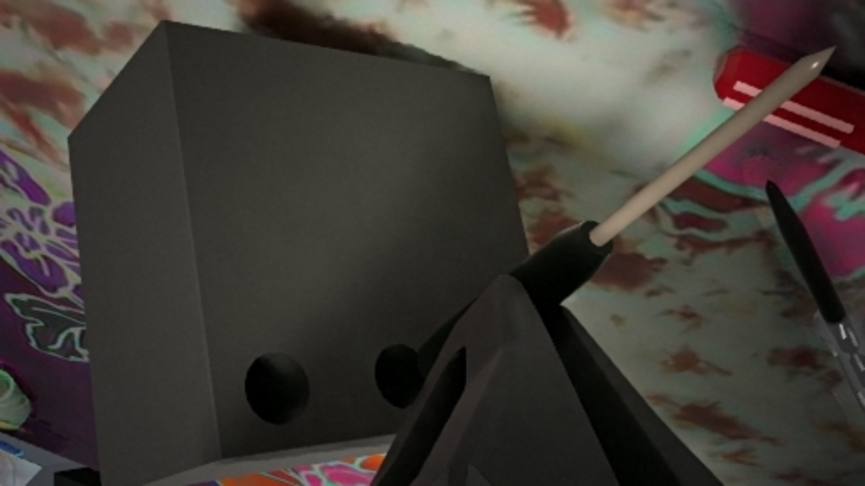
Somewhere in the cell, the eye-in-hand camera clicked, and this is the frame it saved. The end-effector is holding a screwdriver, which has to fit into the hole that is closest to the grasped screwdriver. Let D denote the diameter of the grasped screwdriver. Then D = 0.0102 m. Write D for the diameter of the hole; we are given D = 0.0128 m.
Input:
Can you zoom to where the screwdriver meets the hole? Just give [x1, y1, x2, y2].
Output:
[330, 316, 500, 486]
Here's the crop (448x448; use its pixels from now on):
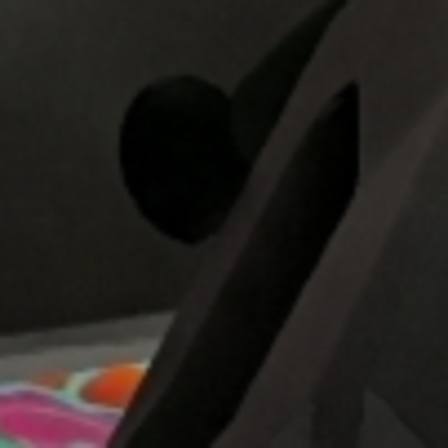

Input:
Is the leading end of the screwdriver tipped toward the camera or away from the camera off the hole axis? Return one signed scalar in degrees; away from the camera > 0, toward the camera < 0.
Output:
3

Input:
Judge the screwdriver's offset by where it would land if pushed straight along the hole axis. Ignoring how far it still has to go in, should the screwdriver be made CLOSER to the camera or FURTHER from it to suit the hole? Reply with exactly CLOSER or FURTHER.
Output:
FURTHER

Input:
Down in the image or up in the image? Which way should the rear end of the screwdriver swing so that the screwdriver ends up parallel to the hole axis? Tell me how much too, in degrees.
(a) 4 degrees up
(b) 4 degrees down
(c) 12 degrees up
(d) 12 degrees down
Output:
d

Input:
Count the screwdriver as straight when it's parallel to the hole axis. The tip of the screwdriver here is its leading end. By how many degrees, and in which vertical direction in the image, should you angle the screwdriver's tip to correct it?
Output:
12° up
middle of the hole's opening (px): [191, 159]
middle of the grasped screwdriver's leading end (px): [275, 139]
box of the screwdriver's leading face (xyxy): [221, 83, 327, 196]
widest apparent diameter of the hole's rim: 177 px
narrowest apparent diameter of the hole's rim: 137 px
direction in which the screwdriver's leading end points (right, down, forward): [-0.48, 0.49, 0.73]
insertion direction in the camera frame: [-0.60, 0.31, 0.73]
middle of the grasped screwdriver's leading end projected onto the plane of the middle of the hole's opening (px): [176, 174]
